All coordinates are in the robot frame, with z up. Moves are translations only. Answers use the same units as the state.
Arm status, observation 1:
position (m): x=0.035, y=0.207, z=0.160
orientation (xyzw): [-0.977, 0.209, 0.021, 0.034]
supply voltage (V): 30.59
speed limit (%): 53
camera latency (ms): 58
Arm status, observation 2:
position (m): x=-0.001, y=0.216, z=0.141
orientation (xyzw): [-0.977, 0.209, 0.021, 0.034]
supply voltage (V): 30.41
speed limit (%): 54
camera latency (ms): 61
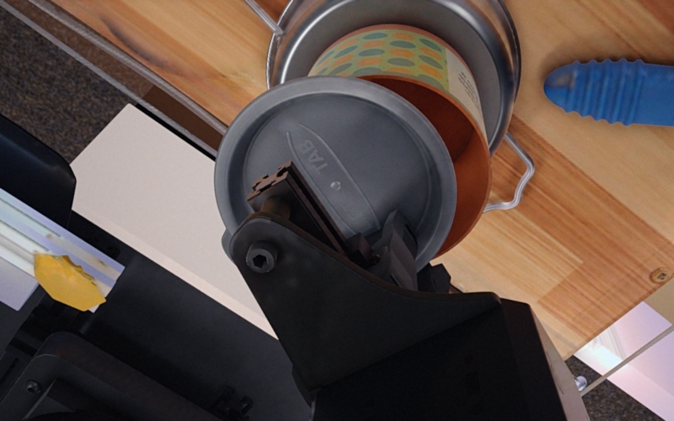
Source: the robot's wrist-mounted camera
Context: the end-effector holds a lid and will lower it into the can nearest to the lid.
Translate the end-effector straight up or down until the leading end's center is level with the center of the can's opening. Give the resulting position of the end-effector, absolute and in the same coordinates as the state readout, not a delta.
x=-0.001, y=0.216, z=0.131

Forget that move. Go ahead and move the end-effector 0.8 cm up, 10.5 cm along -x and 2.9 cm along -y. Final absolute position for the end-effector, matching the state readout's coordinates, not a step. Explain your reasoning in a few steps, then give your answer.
Now at x=-0.001, y=0.216, z=0.141
Move by x=-0.105, y=-0.029, z=0.008
x: -0.001 - 0.105 = -0.106
y: 0.216 - 0.029 = 0.187
z: 0.141 + 0.008 = 0.149
Answer: x=-0.106, y=0.187, z=0.149

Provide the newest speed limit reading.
54%

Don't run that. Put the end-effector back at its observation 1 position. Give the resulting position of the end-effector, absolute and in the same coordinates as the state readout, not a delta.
x=0.035, y=0.207, z=0.160
